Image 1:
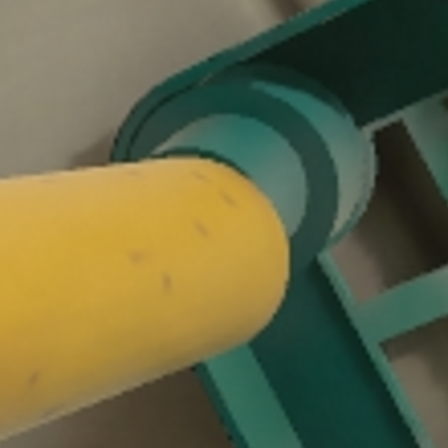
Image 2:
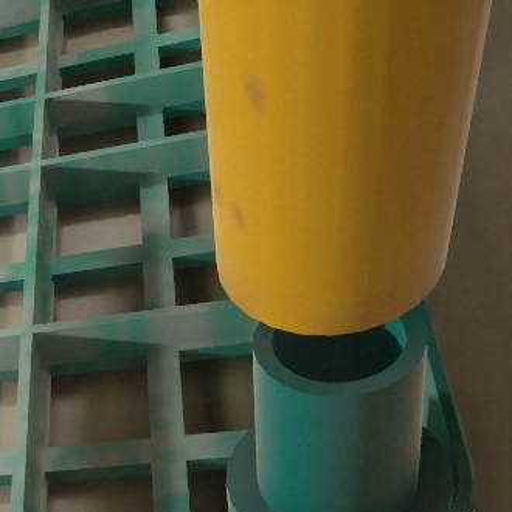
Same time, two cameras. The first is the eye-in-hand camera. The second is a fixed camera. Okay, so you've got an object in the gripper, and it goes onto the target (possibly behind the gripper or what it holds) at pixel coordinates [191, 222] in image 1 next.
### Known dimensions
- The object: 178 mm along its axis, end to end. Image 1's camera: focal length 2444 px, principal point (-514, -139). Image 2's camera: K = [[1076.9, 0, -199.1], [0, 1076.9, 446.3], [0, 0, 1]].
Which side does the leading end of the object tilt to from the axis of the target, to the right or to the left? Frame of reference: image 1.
Right
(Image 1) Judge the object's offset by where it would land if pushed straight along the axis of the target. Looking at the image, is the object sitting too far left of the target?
No
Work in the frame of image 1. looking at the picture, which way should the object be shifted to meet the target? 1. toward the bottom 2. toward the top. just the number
2
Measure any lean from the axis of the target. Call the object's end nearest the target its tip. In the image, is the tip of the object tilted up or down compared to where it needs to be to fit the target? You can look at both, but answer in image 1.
down
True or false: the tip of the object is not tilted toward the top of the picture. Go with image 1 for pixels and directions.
True
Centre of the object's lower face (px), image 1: (189, 255)
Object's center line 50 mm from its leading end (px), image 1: (23, 297)
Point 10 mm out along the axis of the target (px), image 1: (170, 239)
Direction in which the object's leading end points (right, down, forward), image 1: [0.52, 0.07, 0.85]
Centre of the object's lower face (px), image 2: (327, 253)
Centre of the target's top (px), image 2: (337, 338)
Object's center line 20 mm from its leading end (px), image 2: (335, 86)
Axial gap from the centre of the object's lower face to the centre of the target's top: 9.4 mm
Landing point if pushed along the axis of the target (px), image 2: (326, 323)
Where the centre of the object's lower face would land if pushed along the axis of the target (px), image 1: (207, 238)
